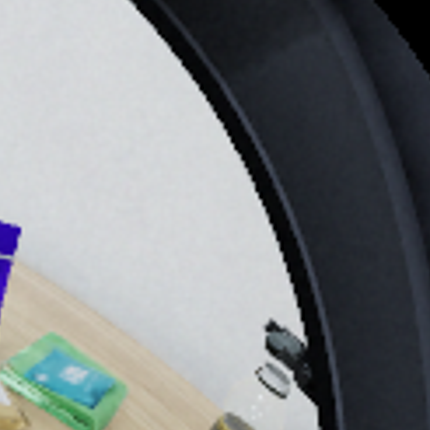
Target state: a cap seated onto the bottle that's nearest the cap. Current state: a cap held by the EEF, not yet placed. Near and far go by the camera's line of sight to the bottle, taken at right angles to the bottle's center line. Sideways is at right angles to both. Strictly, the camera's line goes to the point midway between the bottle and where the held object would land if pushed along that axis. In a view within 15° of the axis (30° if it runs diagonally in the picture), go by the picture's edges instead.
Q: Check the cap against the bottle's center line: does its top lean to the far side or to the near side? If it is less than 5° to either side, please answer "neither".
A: Near side
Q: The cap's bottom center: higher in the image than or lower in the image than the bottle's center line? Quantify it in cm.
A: Hard to tell from this view: probably between 2.0 cm higher and 0.5 cm higher. A closer look or another angle would help.
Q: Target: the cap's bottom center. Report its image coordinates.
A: (281, 352)
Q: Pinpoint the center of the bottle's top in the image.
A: (278, 373)
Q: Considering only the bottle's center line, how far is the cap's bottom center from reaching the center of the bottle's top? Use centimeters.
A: Can't tell exactly from this far: roughly 0 to 5 cm. A closer look would settle it.
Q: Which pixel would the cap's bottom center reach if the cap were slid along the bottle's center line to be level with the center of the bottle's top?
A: (273, 367)
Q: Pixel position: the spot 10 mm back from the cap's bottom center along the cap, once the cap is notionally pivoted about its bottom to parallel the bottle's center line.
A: (286, 344)
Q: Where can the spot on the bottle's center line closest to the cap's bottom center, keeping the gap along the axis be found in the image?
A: (286, 358)
